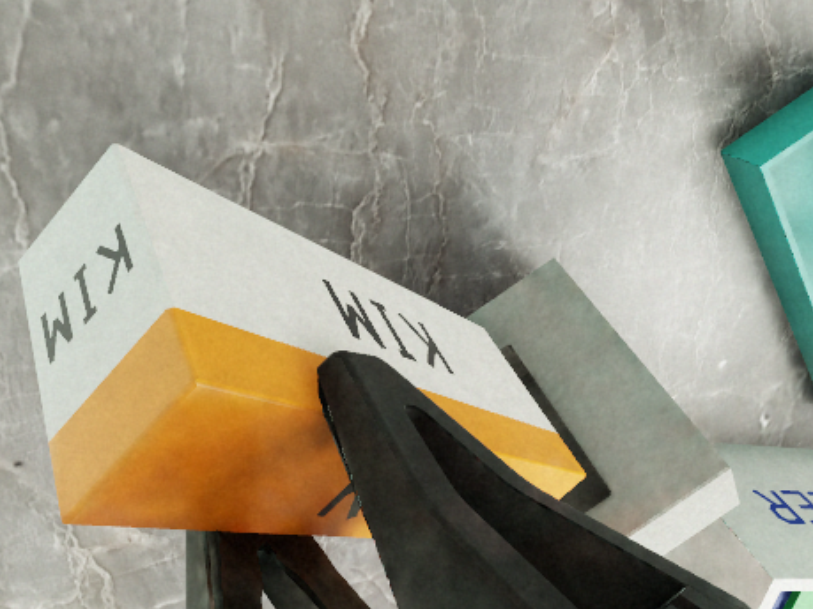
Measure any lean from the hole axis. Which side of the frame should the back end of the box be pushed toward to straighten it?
Right

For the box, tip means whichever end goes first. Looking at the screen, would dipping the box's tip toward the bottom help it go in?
Yes
